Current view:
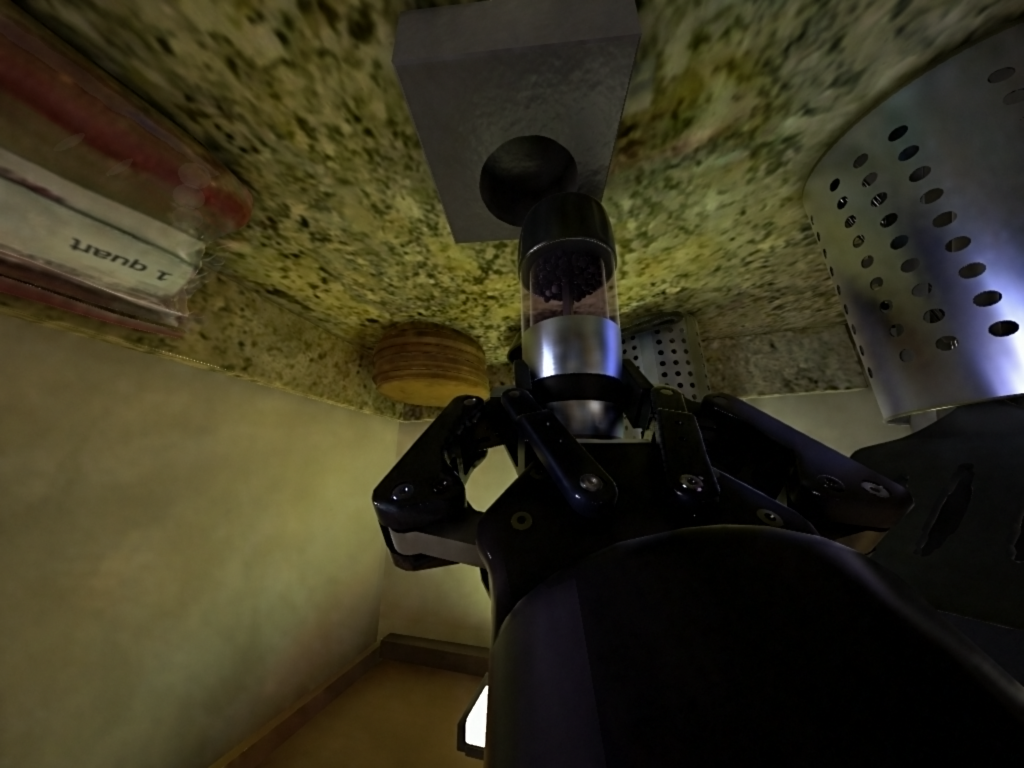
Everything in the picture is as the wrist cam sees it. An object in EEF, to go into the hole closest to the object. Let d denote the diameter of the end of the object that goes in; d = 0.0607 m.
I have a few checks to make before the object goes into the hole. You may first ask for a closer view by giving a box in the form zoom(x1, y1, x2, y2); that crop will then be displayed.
zoom(260, 40, 710, 490)
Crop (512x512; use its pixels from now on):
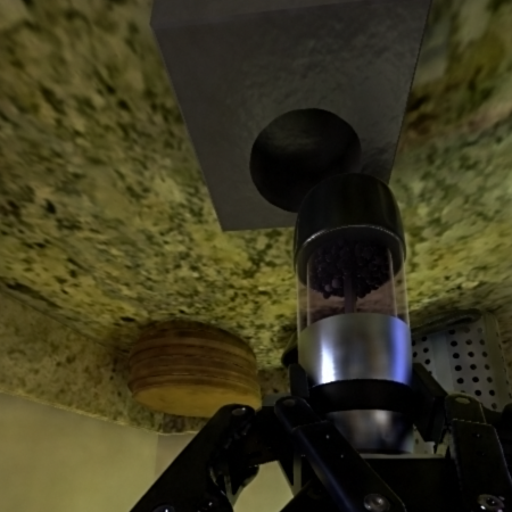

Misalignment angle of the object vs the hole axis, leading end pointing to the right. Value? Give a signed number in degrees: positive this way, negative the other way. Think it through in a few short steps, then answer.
Leading end at (345, 213)
50 mm back along its center line: (349, 288)
If it were straight, that would be at (351, 288)
The difference has a component of 1.6 px to the left
At about 1.91 px/mm, that's 1.6 / 1.91 = 0.8 mm
Its back end leans asin(0.8 / 50) = 1° that way, so its leading end points to the right
=> 1

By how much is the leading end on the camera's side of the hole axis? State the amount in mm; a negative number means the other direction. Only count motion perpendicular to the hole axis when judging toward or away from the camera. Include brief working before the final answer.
Leading end at (345, 213), hole at (305, 168)
Gap along the axis ≈ 17.1 mm
Pushed straight in, it lands at (343, 190)
Its miss has a component of 26.4 px further from the camera
Scale that way ≈ 1.53 px/mm
Offset = 26.4 / 1.53 = 17.3 mm
=> -17.3

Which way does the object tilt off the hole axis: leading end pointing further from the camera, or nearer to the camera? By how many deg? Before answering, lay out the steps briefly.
If it were straight, the object would be seen about 46° from end-on
It's seen about 46° from end-on
Its back end leans 46 - 46 = 0°
=> 0°

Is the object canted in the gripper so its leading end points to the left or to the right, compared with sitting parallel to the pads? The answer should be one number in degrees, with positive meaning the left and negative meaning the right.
-1

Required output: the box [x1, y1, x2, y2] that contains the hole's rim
[249, 108, 362, 213]

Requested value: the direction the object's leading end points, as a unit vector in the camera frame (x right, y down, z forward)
[0.01, -0.96, 0.29]

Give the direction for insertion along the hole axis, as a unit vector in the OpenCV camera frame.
[-0.01, -0.96, 0.29]
